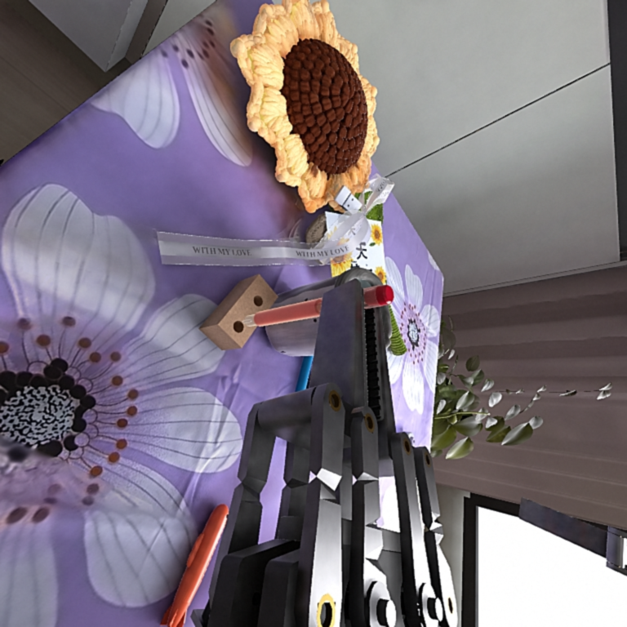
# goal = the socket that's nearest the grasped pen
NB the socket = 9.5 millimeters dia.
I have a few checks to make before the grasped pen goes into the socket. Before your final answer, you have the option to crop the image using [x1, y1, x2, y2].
[180, 280, 280, 380]
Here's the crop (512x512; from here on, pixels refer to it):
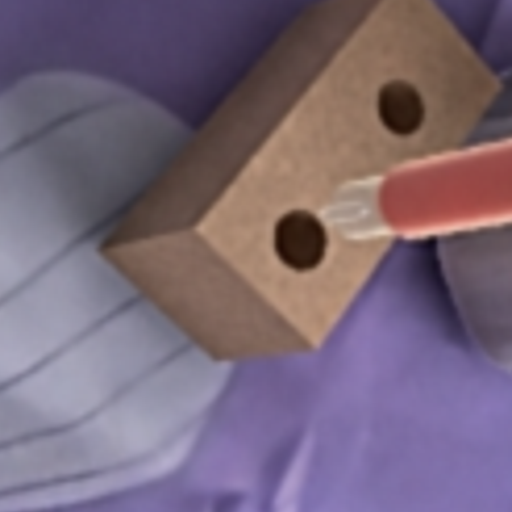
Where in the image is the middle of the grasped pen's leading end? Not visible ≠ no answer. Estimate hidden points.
(323, 216)
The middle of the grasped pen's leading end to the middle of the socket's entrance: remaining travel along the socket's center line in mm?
9.6 mm
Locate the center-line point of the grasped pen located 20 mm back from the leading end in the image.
(405, 200)
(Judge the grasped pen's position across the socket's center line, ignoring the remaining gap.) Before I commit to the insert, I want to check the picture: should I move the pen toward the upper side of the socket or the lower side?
Move it toward the lower side in the picture.
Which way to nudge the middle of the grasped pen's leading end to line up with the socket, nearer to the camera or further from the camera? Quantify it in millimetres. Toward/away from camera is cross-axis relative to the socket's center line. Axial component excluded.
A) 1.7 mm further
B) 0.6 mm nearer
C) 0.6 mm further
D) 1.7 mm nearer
A
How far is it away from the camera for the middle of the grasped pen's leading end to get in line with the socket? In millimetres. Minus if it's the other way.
1.7
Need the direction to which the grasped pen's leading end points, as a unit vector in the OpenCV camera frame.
[-0.73, 0.13, 0.67]
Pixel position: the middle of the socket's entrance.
(300, 240)
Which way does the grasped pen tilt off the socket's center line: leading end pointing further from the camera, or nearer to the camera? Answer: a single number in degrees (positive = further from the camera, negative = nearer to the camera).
0
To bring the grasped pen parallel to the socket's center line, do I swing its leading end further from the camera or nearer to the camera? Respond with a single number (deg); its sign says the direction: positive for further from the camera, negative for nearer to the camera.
0
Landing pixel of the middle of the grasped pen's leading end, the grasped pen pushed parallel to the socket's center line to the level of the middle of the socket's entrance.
(287, 224)
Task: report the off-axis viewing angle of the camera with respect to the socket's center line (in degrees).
33
